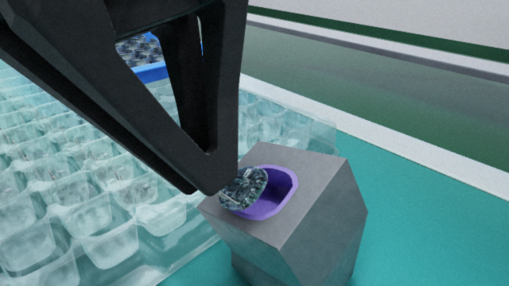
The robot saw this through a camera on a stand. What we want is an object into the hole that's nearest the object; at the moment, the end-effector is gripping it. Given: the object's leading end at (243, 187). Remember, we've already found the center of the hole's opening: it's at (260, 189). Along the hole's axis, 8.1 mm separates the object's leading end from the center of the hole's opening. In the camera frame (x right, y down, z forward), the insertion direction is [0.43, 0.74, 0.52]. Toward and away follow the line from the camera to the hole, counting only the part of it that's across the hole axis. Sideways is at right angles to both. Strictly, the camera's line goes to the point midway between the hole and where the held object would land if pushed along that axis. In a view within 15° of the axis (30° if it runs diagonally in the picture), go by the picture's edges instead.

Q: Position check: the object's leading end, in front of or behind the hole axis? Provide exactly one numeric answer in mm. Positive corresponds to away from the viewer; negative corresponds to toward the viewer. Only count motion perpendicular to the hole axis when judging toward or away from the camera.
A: -3.0
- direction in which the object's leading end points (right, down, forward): [0.58, 0.65, 0.49]
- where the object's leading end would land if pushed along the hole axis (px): (252, 200)
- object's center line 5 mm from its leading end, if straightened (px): (237, 179)
